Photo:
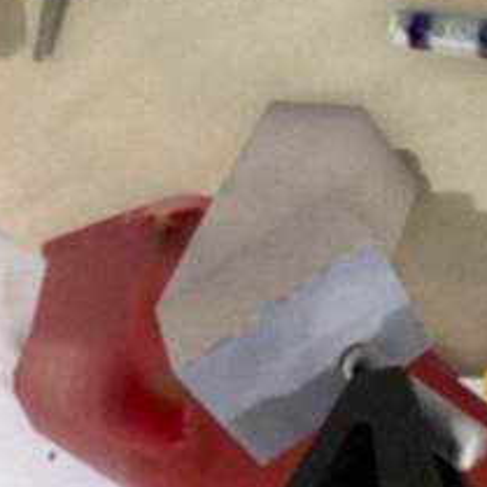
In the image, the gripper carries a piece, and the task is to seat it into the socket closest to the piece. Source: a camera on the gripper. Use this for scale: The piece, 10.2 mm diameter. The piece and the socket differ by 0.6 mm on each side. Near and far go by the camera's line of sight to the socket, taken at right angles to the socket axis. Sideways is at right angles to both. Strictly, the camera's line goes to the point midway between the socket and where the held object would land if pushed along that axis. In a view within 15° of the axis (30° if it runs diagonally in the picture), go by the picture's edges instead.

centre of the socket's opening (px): (356, 361)
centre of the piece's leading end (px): (356, 360)
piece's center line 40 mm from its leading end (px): (462, 441)
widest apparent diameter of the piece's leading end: 40 px
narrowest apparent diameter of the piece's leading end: 28 px
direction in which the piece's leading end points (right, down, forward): [-0.55, -0.34, 0.76]
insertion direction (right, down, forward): [-0.41, -0.41, 0.82]
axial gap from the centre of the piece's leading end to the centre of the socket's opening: 0.4 mm
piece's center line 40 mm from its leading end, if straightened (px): (436, 458)
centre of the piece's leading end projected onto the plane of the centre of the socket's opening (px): (356, 360)
